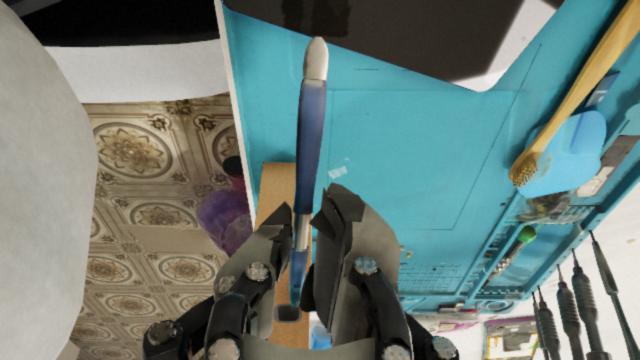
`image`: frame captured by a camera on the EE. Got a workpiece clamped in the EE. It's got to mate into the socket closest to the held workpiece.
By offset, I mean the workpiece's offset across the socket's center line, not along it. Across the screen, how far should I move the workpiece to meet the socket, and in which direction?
4 mm to the left
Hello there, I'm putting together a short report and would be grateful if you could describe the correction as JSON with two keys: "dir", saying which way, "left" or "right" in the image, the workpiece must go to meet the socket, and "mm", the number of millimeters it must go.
{"dir": "left", "mm": 4}
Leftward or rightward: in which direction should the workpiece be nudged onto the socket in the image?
Leftward
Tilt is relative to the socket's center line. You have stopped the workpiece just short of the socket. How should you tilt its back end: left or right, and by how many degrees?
Left, 4°
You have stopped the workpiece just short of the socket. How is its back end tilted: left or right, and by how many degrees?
Right, 4°
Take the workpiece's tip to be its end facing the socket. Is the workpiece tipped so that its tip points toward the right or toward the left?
Its tip points toward the left.
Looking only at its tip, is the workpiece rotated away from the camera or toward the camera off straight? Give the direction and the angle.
Toward the camera, 7°
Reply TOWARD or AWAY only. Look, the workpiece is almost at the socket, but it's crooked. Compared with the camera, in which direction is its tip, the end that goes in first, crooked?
TOWARD
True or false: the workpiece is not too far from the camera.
False
